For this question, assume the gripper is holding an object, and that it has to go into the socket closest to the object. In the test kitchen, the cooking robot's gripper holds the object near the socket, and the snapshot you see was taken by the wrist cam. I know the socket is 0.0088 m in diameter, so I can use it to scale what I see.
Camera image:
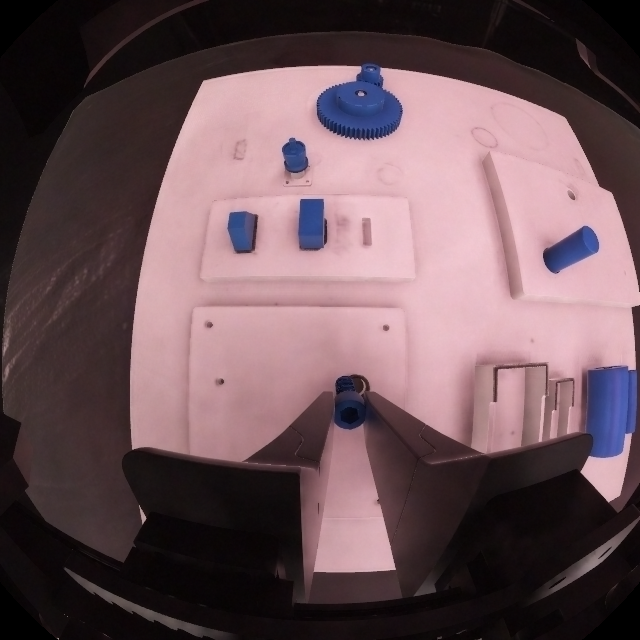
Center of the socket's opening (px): [356, 387]
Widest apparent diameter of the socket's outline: 19 px
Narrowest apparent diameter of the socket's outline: 18 px
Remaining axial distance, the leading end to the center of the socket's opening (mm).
Can't tell exactly from nearly end-on: about 2 to 17 mm. A look from the side would help.
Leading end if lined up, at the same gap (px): [358, 388]
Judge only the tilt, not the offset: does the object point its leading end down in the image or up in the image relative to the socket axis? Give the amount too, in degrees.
Up, 21 degrees
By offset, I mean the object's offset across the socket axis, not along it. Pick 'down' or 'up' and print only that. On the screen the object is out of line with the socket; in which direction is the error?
up
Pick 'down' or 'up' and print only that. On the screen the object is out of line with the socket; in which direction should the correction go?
down
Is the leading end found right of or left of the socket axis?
Left
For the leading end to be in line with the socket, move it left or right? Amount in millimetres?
Right, 6 mm
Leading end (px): [344, 383]
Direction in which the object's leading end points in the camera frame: [0.01, -0.20, 0.98]
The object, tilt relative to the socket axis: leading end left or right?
Left
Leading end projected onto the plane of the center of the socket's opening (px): [343, 382]
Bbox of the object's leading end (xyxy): [335, 375, 353, 391]
